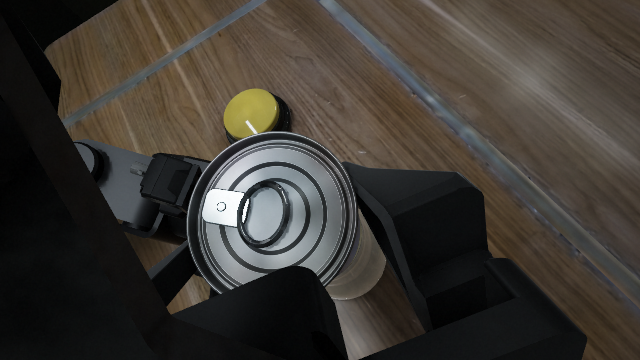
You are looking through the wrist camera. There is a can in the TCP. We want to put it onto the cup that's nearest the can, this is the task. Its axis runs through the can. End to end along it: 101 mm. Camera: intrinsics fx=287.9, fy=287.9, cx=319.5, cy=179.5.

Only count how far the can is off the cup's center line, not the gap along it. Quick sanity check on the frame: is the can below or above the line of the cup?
Above
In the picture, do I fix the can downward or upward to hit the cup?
Fix it downward in the picture.
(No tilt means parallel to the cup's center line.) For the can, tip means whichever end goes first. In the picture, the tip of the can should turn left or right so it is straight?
right
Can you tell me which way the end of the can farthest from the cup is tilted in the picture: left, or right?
Right
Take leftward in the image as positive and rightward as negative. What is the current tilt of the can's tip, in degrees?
3°
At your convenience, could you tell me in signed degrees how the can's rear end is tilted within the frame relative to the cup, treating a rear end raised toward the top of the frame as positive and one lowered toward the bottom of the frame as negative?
-6°
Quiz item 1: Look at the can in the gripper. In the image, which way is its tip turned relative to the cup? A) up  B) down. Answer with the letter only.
A
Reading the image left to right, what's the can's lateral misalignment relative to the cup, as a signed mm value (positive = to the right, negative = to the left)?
-2 mm
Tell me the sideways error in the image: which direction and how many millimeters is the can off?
Left, 2 mm
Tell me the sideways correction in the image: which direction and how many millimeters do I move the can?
Right, 2 mm
